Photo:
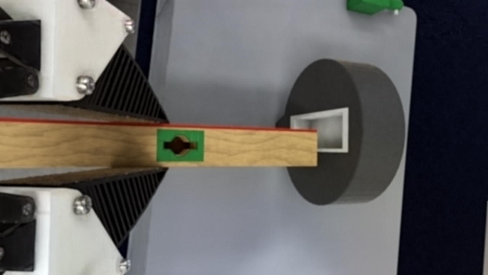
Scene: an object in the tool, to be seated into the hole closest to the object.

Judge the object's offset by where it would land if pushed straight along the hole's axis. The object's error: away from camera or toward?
Away from the camera.
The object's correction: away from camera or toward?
Toward the camera.
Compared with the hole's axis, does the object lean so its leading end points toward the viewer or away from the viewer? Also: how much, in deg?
Away, 1°
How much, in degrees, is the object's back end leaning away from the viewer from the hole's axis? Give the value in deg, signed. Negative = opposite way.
-1
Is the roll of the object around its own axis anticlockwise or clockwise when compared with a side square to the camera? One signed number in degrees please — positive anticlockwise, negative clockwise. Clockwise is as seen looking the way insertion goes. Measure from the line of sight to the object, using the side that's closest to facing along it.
0
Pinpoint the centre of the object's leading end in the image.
(292, 147)
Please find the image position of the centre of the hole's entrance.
(315, 132)
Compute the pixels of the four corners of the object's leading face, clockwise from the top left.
(272, 132), (317, 129), (317, 165), (272, 161)
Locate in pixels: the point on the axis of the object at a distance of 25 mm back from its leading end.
(264, 146)
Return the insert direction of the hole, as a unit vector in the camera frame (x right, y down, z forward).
[0.93, 0.03, 0.38]
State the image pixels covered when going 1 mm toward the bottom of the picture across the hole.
1.3
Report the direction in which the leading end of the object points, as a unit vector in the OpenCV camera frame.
[0.92, 0.02, 0.40]
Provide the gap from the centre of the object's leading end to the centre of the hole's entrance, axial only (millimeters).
17 mm
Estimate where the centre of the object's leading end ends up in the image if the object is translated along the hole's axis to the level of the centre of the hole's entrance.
(310, 147)
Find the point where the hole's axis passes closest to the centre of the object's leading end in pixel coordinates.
(297, 131)
